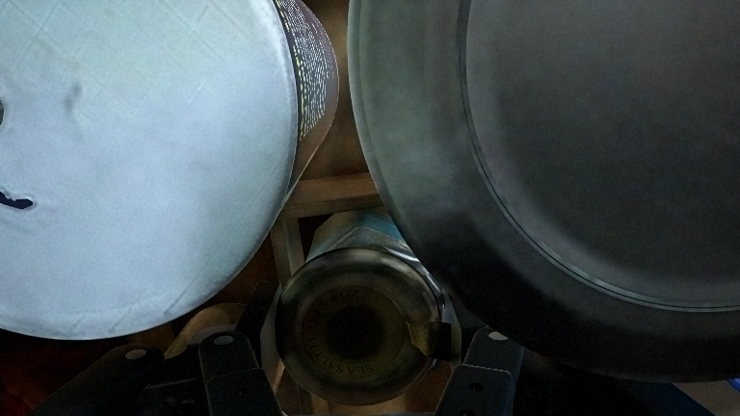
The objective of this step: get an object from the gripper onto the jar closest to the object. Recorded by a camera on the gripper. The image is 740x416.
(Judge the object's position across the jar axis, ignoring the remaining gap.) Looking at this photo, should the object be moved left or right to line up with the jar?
It should be moved right.
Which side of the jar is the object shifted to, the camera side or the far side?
The camera side, 3.3 mm.
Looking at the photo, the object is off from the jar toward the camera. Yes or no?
Yes
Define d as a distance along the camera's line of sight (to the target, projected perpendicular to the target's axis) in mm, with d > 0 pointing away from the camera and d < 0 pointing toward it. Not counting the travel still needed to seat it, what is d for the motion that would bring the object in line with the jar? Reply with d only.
3.3
